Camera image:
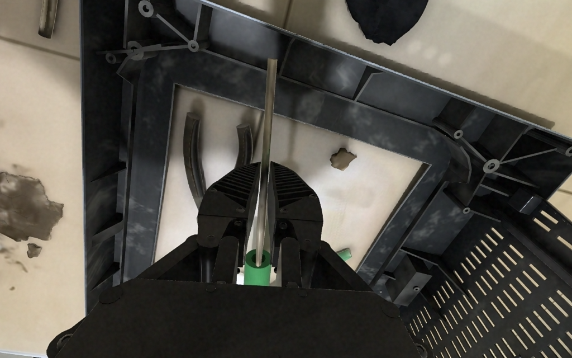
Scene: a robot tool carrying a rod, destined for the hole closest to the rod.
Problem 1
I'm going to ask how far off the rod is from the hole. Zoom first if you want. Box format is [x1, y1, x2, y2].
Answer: [210, 210, 310, 310]
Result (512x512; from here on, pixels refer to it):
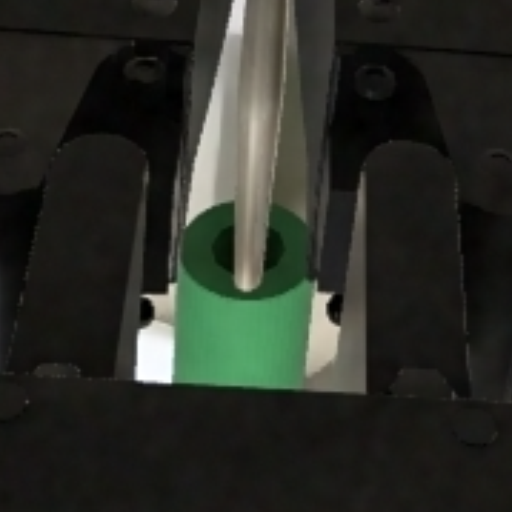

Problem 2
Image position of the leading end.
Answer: [247, 280]

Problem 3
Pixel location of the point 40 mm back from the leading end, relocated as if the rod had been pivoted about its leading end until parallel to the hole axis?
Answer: [263, 72]

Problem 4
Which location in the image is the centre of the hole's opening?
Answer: [248, 247]

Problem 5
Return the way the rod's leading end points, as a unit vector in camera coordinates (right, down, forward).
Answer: [-0.10, 0.87, 0.48]

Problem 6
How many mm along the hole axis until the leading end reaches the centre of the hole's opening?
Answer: 1 mm

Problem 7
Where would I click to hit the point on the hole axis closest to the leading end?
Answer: [248, 245]

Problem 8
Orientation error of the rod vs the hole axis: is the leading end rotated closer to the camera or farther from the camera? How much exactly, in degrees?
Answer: 0°

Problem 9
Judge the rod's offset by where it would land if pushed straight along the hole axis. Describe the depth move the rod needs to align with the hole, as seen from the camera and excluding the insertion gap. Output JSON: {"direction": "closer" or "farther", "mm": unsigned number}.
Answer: {"direction": "farther", "mm": 7}

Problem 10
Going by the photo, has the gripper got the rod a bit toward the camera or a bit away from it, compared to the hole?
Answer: A bit toward the camera, 7 mm.
